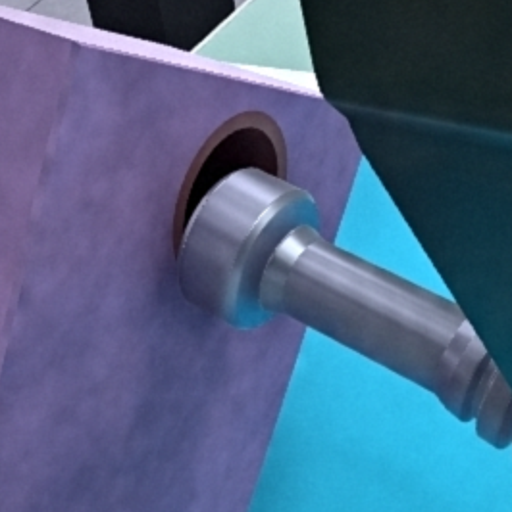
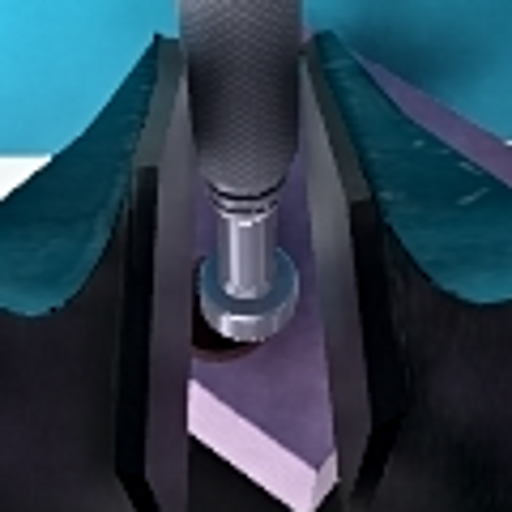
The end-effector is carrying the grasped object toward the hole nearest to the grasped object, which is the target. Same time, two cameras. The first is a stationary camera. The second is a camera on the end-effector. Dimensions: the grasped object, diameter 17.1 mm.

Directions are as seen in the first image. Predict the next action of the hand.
Swing the grasped object's tail end 4° up in the image and 5° towards the camera, pivoting on its leading end. Shift the grasped object 4.1 mm up in the image and 3.8 mm away from the camera. Then slide it straight in.
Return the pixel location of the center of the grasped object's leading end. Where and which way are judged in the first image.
[219, 234]
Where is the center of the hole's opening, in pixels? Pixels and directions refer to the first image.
[232, 201]
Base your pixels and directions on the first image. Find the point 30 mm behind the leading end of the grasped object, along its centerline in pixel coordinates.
[448, 349]
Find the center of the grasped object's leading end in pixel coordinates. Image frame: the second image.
[248, 301]
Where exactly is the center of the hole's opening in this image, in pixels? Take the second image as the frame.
[217, 307]
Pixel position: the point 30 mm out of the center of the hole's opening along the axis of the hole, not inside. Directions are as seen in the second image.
[211, 230]
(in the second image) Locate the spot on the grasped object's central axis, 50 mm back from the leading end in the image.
[243, 120]
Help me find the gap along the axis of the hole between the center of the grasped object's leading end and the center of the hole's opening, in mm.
2.5 mm
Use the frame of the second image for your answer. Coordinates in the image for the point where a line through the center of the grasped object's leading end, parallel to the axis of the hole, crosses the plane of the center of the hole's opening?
[248, 307]
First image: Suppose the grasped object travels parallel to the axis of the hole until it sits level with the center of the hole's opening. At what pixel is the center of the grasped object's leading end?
[202, 227]
